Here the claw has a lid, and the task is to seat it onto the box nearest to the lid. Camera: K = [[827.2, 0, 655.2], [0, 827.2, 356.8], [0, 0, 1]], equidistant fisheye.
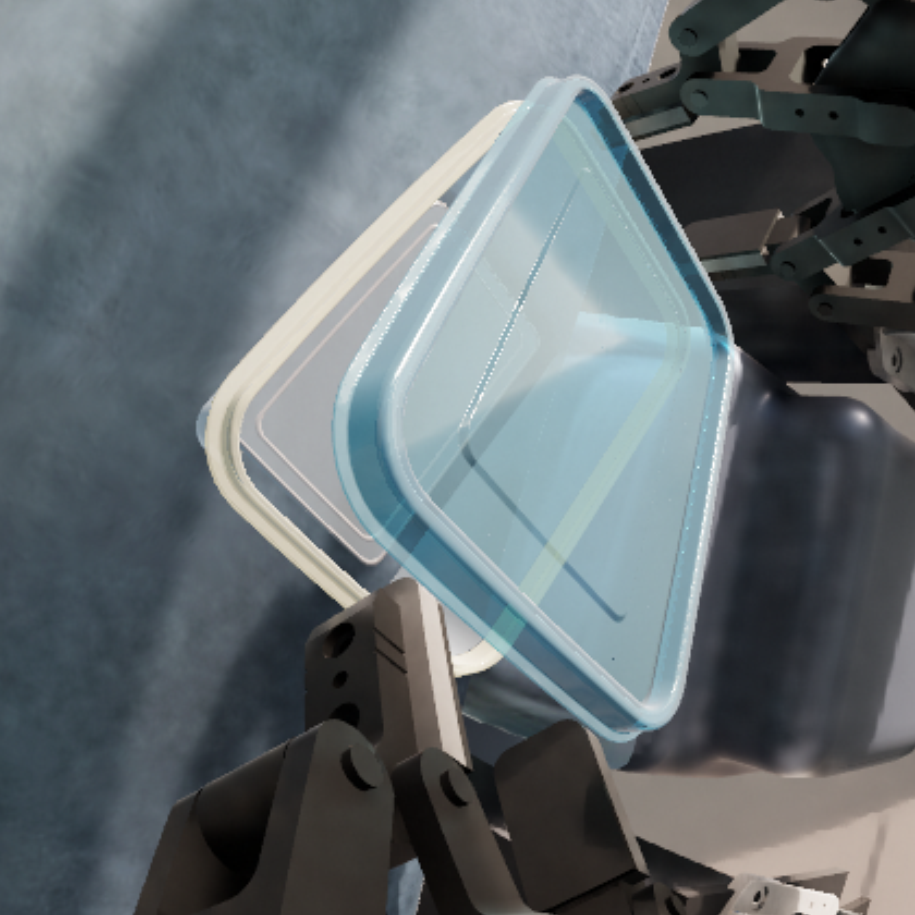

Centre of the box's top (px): (509, 380)
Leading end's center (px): (589, 378)
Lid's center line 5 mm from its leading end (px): (607, 373)
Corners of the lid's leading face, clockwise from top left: (554, 56), (718, 342), (640, 768), (290, 460)
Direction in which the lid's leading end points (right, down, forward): [-0.88, 0.23, 0.42]
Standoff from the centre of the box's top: 31.0 mm
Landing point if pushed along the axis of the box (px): (507, 377)
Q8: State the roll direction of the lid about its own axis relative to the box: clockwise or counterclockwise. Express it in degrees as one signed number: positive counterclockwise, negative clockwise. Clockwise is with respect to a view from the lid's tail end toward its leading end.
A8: 0.8
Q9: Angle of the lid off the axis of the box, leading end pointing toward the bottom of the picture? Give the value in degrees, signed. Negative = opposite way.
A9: 13.2
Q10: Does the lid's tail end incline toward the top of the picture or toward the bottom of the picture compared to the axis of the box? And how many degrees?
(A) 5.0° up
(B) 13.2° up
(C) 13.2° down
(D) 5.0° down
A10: B
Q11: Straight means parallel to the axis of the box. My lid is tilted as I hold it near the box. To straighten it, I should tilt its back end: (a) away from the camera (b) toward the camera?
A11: b
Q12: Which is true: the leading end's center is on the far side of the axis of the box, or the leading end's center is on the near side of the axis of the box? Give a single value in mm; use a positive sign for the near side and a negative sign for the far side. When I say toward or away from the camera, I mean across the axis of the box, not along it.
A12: 0.7
